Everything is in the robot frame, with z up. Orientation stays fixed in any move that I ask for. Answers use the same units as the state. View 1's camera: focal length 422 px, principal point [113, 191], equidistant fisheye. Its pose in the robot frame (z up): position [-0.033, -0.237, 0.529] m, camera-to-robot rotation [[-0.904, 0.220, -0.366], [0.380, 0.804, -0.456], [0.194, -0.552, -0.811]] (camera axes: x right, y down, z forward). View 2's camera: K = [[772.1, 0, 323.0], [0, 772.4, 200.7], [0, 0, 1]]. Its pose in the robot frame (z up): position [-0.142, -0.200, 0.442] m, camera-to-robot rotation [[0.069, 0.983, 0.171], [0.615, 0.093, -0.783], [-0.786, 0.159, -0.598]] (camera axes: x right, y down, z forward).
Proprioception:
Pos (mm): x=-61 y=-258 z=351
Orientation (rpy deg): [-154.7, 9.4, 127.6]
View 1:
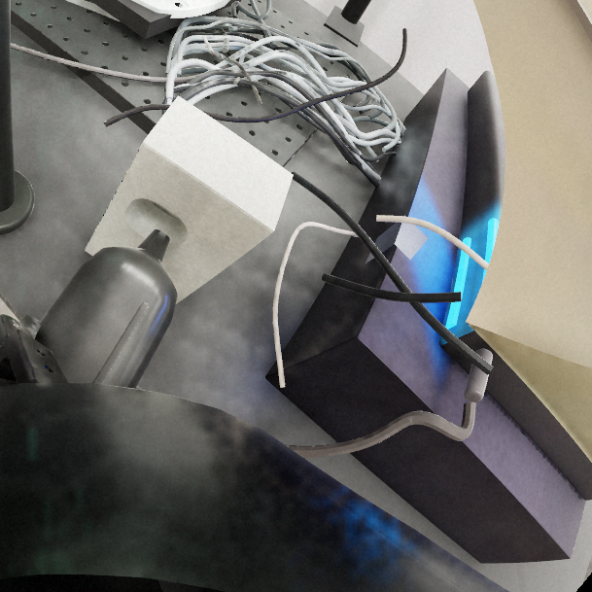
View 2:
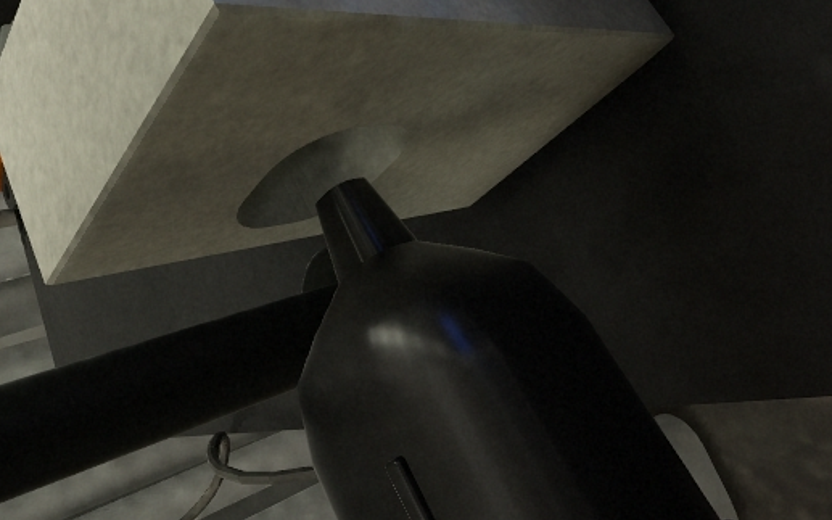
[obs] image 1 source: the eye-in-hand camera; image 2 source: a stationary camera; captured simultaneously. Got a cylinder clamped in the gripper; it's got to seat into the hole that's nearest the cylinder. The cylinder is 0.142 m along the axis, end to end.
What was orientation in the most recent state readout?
[-154.7, 9.4, 127.6]
